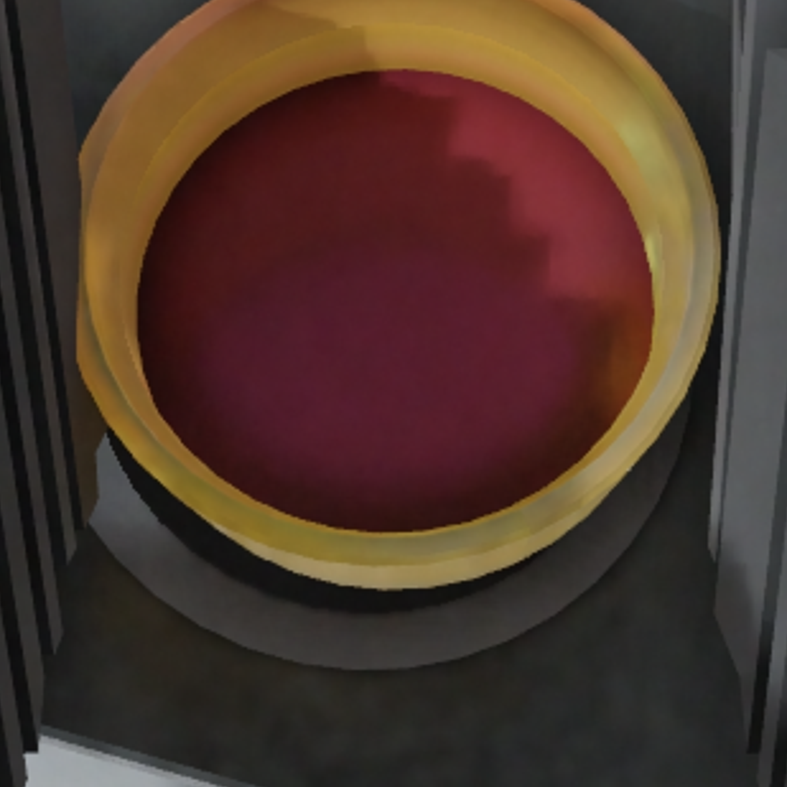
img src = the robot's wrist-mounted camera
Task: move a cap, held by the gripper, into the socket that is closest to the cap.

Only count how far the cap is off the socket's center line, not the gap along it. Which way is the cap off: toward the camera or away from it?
Toward the camera, 1.9 mm.

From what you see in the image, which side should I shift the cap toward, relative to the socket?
The left

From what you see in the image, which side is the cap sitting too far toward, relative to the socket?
The right

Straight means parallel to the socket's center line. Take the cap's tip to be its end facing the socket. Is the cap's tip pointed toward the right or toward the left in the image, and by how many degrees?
Toward the right, 7°

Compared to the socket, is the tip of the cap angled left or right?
Right.

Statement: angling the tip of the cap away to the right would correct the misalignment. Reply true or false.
false

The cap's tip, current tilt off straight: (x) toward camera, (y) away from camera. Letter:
x
